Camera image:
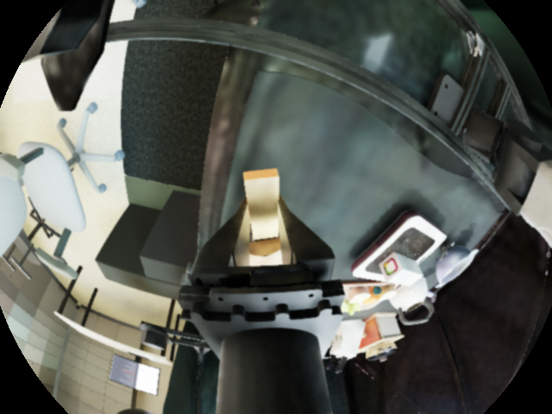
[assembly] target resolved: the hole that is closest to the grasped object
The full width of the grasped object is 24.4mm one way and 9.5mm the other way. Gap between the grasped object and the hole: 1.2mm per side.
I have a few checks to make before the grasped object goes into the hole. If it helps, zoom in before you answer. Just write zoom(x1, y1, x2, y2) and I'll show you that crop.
zoom(200, 160, 310, 270)
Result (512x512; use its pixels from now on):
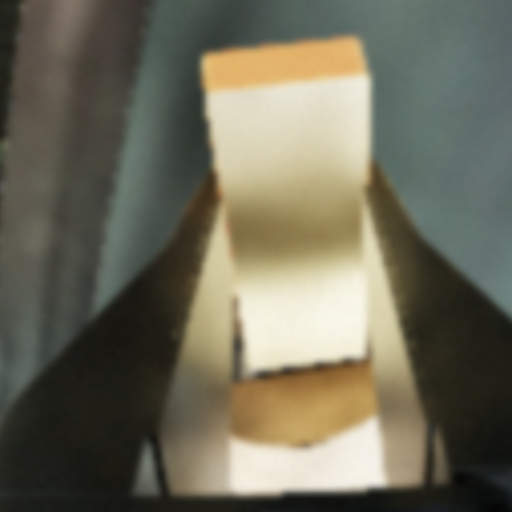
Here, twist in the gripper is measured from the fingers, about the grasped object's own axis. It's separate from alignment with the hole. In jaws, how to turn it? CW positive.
+6°
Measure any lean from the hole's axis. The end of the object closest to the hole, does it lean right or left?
It leans left.
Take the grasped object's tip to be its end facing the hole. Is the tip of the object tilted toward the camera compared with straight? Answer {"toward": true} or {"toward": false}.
{"toward": false}
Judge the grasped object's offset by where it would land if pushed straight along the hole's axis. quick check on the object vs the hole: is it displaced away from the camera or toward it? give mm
toward the camera, 4 mm
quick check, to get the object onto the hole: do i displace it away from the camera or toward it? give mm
away from the camera, 4 mm
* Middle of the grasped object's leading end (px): (305,345)
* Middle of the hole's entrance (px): (301,348)
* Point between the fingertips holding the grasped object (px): (300,193)
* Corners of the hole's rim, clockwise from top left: (242,338), (360,318), (363,358), (240,378)
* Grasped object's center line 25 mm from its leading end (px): (299,271)
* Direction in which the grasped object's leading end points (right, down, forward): [0.00, 0.66, 0.75]
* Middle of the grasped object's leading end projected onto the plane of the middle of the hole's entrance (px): (310,359)
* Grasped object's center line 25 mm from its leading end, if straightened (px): (276,258)
